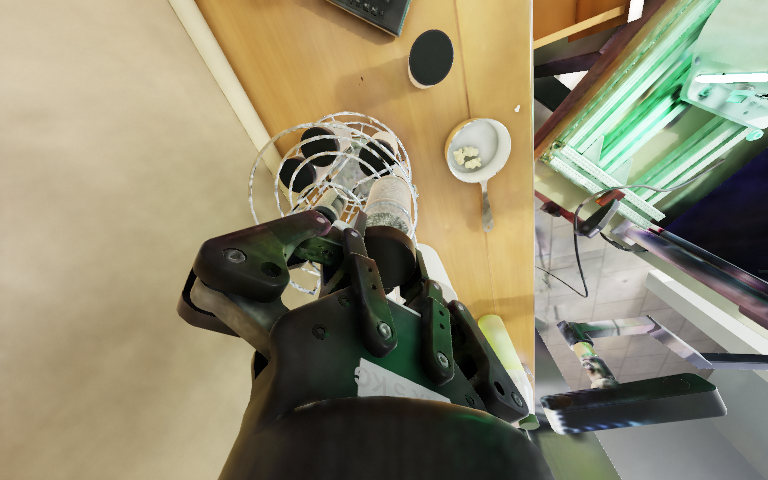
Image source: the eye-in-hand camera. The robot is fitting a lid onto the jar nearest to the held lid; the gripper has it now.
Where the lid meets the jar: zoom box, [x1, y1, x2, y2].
[320, 190, 450, 320]
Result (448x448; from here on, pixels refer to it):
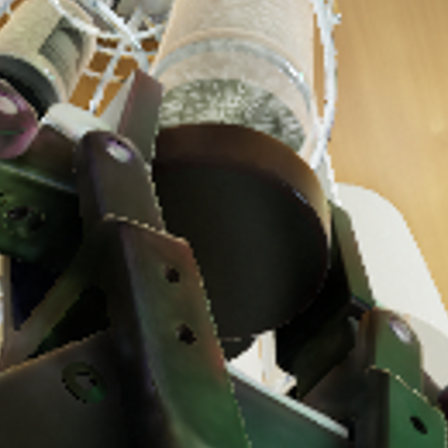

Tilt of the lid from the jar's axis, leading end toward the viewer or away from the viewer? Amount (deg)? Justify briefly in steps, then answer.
Leading end at (216, 216)
10 mm back along its center line: (211, 249)
If it were straight, that would be at (211, 247)
The difference has a component of 1.8 px away from the viewer
At about 4.17 px/mm, that's 1.8 / 4.17 = 0.4 mm
Its back end leans asin(0.4 / 10) = 2° that way, so its leading end points toward the viewer
Answer: 2° toward
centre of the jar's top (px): (225, 127)
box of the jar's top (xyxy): [135, 42, 316, 201]
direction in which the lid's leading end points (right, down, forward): [0.09, -0.57, 0.82]
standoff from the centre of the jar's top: 36.2 mm
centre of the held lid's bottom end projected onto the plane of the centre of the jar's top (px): (229, 128)
